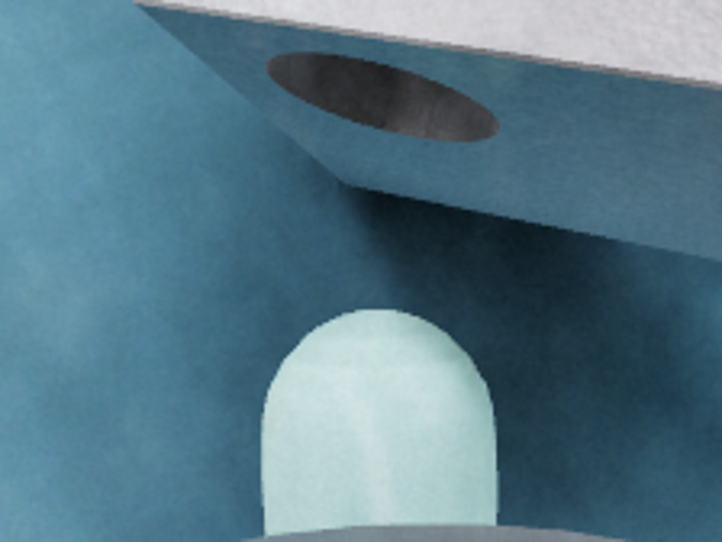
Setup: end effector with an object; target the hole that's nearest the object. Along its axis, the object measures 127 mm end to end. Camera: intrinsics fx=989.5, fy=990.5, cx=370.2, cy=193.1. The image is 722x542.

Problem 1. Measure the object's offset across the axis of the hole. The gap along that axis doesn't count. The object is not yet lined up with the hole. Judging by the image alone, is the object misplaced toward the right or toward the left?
Toward the right

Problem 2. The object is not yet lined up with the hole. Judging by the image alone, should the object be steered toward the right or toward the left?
Toward the left

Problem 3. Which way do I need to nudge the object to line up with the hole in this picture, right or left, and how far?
Left, 6.8 mm

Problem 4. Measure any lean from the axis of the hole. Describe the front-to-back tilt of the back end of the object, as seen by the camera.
Leaning away from the camera

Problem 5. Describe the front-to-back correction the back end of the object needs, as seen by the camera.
Leaning toward the camera

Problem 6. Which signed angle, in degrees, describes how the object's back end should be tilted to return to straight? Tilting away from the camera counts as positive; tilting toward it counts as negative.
-6°

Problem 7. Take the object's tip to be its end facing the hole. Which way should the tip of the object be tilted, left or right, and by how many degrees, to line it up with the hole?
Right, 16 degrees
